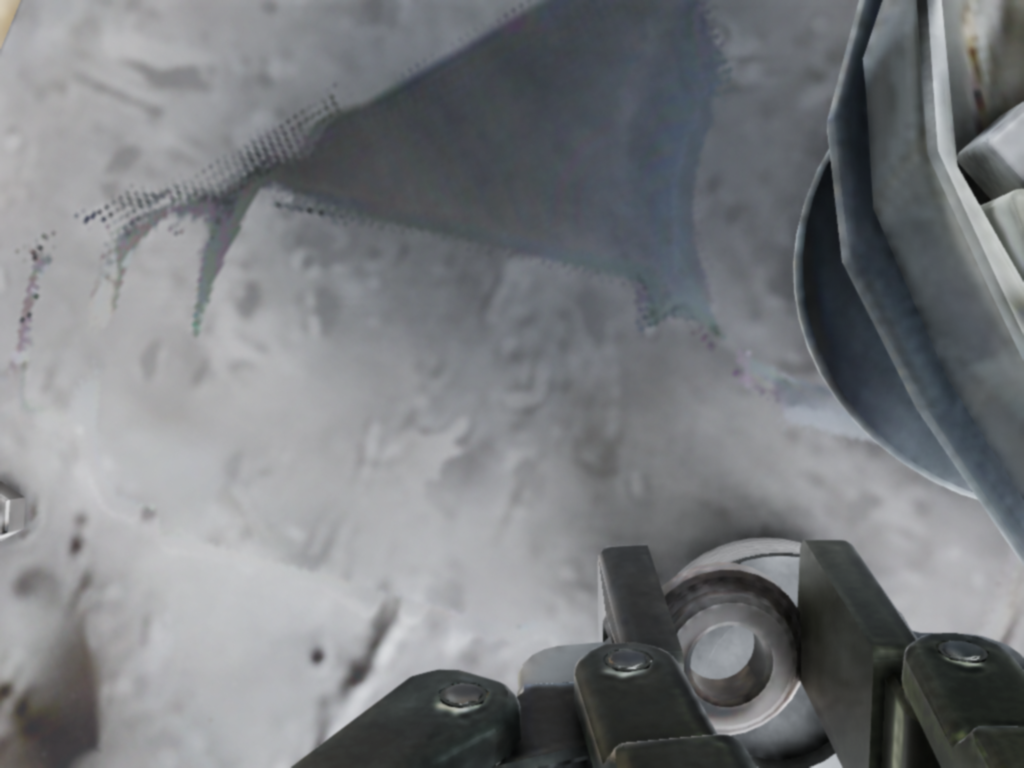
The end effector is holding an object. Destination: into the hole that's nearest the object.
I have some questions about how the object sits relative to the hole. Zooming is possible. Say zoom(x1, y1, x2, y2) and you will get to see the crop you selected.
zoom(430, 258, 940, 768)
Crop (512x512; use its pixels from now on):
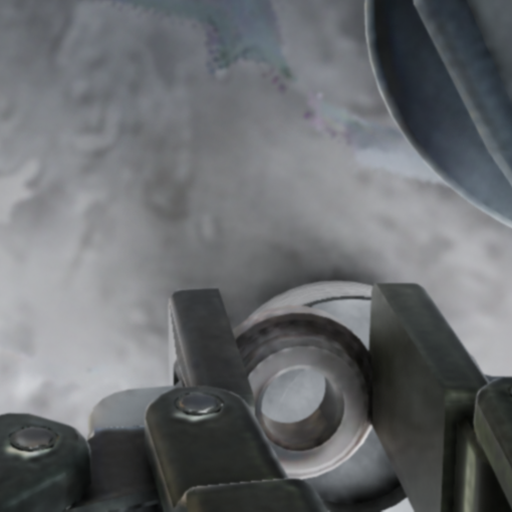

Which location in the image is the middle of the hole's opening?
(354, 433)

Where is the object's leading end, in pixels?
(288, 385)

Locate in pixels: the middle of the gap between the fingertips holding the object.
(292, 346)

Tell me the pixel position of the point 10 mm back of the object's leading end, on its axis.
(300, 407)

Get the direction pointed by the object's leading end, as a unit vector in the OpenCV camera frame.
[0.00, -0.08, 1.00]

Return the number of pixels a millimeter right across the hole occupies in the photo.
6.4

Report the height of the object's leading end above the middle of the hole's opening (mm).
9.1 mm

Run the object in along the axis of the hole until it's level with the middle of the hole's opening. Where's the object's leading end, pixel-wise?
(283, 373)

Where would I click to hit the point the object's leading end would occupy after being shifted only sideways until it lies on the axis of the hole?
(363, 448)

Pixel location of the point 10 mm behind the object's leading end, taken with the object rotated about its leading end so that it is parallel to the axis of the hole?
(294, 400)

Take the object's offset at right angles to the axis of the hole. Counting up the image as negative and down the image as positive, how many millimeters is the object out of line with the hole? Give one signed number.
-9.3 mm

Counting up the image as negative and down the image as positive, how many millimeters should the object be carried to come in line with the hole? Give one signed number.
+9.3 mm

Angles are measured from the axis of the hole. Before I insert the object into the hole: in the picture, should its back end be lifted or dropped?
Lifted

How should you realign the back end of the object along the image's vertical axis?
Tilt it up

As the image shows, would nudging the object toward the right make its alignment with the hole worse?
No
